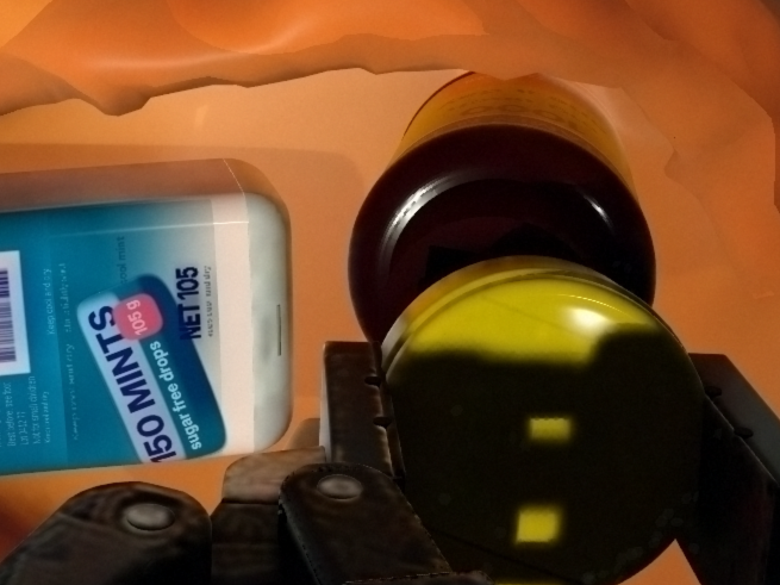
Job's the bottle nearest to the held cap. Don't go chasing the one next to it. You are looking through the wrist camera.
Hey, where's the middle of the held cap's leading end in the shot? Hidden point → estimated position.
(522, 407)
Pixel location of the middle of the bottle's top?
(491, 325)
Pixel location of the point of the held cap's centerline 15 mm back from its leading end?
(544, 447)
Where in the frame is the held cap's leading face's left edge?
(367, 396)
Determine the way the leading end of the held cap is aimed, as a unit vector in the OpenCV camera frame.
[0.02, -0.14, 0.99]
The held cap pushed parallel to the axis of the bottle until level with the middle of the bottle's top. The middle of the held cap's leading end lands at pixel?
(525, 348)
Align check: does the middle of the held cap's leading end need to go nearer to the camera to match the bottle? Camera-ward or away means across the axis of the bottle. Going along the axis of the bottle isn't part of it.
yes
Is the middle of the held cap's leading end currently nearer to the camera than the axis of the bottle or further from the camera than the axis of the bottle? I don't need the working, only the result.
further
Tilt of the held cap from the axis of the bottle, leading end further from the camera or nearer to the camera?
further
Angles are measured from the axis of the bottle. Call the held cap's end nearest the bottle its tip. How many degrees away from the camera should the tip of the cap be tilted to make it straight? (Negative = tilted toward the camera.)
-5.5°
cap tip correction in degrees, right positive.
10.4
